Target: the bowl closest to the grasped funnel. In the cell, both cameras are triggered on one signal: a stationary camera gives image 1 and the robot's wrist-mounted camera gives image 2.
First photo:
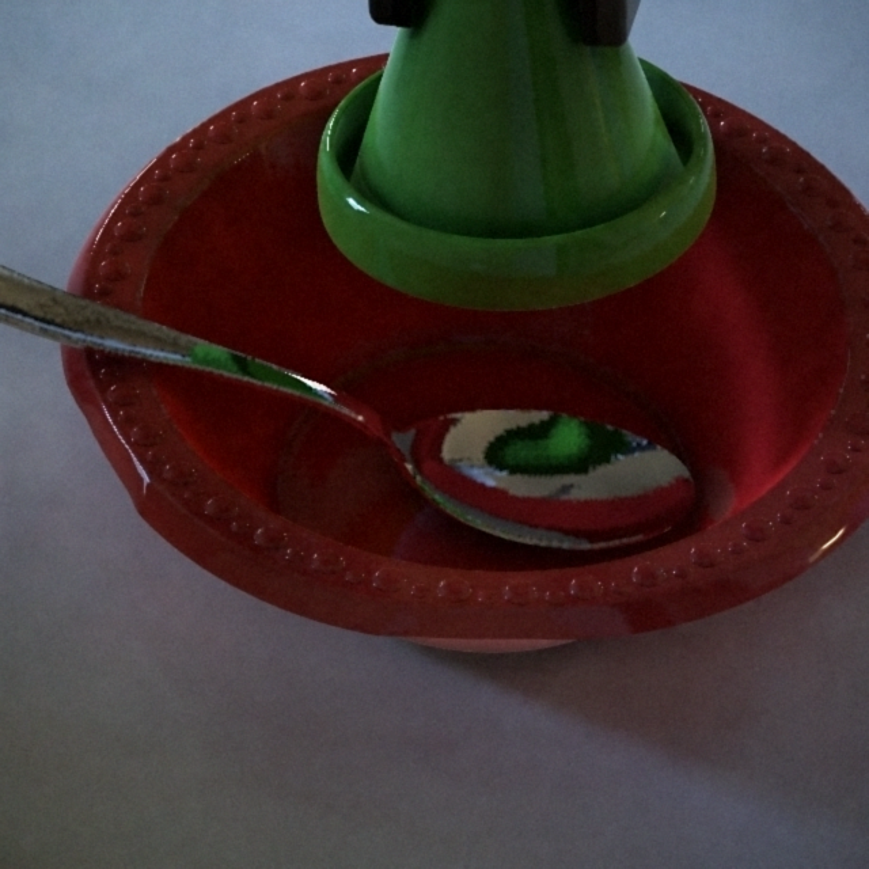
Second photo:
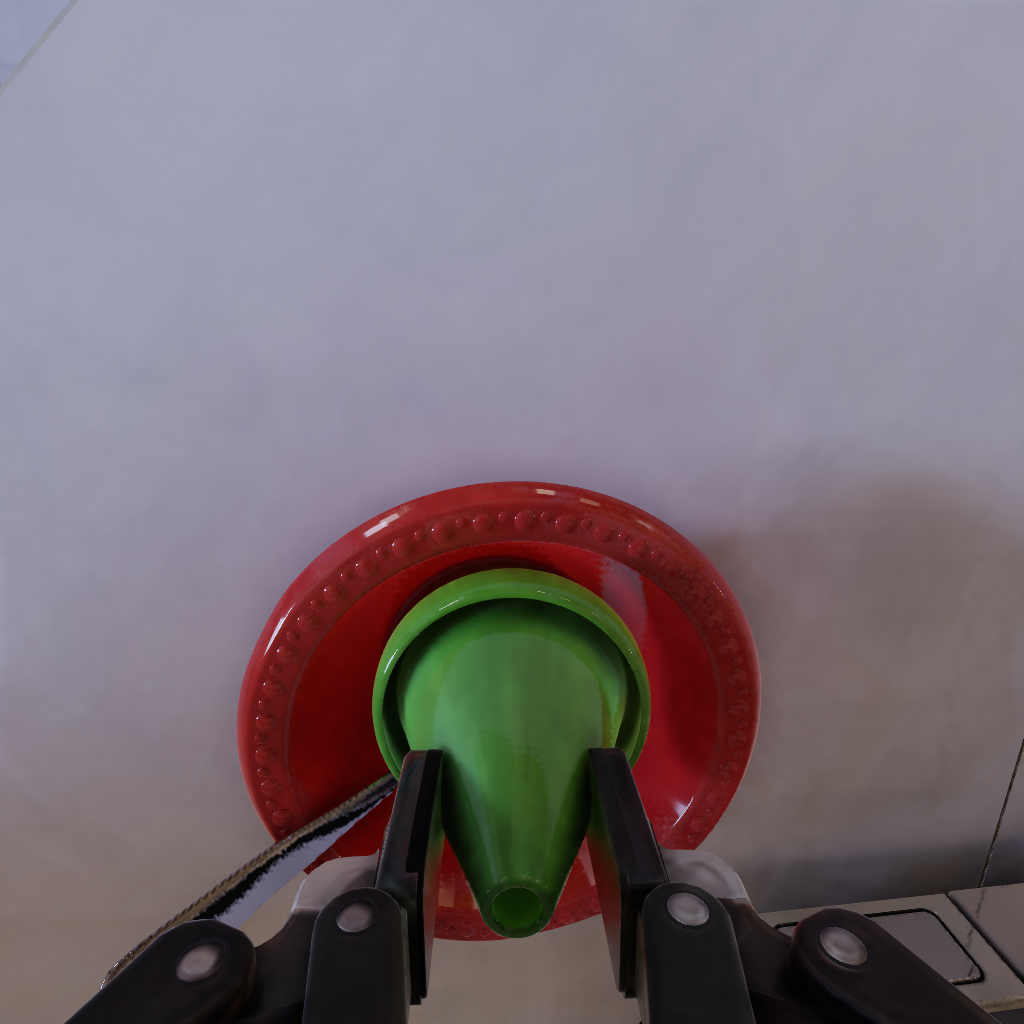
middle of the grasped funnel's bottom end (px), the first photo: (517, 195)
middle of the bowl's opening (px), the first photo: (495, 303)
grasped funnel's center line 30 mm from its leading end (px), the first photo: (510, 52)
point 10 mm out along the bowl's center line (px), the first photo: (497, 260)
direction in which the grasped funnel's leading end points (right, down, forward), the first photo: [0.05, 0.77, 0.64]
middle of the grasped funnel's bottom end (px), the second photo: (511, 692)
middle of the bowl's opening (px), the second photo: (512, 748)
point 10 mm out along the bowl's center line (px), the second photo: (516, 772)
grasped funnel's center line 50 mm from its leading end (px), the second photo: (516, 826)
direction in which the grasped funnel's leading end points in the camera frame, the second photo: [-0.02, -0.23, 0.97]
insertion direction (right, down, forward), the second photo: [-0.12, -0.30, 0.95]
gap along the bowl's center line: 6.0 mm
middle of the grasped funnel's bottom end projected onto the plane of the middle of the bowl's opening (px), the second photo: (509, 680)
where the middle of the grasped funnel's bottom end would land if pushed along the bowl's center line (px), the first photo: (515, 220)

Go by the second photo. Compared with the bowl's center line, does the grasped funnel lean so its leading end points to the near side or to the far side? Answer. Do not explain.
far side

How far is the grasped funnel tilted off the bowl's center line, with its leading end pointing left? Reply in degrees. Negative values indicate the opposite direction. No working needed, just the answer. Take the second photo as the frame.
-5

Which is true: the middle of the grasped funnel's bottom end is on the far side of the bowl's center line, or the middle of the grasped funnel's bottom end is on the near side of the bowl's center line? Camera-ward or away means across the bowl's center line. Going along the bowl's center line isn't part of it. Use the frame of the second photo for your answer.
near side

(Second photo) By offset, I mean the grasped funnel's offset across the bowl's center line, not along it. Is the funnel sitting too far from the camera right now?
No

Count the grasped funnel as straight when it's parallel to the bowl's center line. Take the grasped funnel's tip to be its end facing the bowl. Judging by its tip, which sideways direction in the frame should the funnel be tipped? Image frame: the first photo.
Left

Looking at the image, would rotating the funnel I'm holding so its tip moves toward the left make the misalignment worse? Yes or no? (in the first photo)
No
